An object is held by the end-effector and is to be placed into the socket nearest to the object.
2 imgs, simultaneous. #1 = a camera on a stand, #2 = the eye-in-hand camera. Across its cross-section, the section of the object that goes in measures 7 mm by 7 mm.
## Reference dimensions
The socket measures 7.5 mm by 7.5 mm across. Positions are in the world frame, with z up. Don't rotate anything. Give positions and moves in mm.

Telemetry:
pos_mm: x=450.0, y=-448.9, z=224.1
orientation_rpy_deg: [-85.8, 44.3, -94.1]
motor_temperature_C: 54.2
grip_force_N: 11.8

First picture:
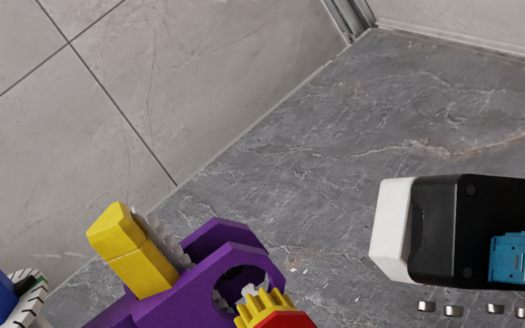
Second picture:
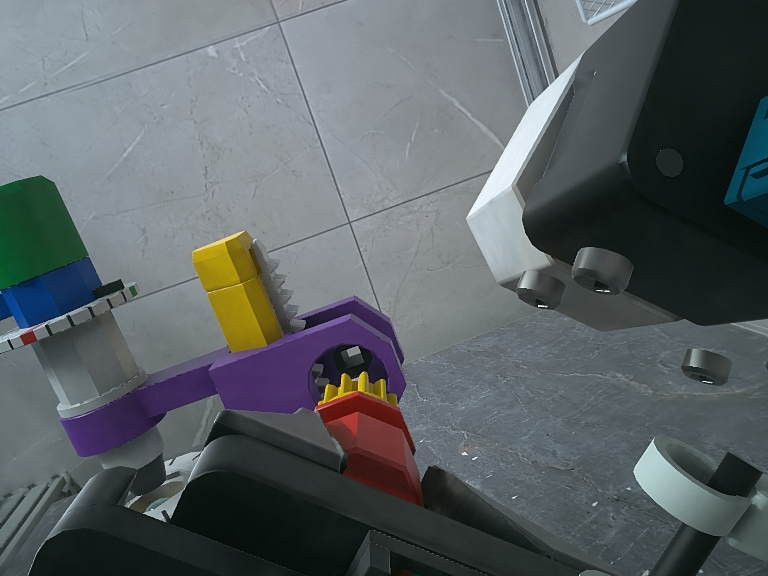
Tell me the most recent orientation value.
[-85.8, 44.3, -94.1]
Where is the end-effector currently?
x=450.0, y=-448.9, z=224.1
